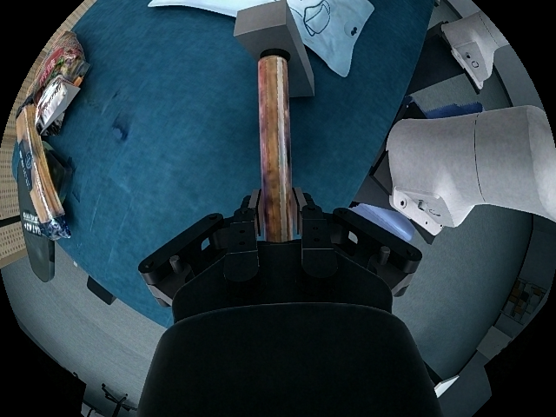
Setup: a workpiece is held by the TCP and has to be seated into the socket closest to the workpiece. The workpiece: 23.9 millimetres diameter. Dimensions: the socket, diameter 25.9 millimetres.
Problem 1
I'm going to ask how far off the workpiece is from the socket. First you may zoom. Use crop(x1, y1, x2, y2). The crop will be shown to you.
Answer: crop(200, 40, 330, 170)
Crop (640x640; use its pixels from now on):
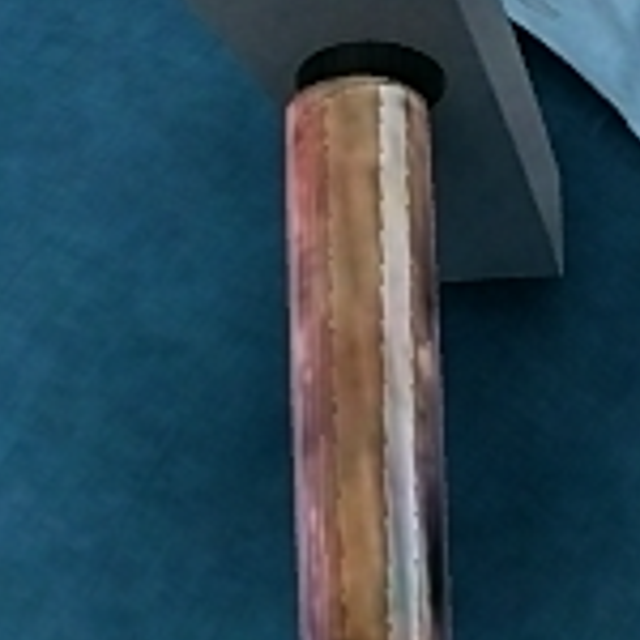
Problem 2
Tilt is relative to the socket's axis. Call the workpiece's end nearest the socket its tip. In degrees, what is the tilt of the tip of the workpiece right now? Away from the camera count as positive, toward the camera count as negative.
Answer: -4.1°
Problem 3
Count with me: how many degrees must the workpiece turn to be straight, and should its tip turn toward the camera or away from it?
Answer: 4.1 degrees, away from the camera.
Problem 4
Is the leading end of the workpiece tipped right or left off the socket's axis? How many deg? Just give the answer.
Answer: 3.4° left
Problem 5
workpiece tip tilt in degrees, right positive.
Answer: -3.4
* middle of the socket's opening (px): (370, 83)
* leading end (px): (356, 104)
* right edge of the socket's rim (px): (446, 86)
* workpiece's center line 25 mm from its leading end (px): (360, 228)
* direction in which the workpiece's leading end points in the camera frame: [-0.04, -0.97, -0.22]
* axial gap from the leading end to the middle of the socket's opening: 4.7 mm
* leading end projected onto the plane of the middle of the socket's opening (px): (357, 84)
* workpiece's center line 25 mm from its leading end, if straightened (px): (351, 223)
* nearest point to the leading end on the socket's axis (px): (370, 103)
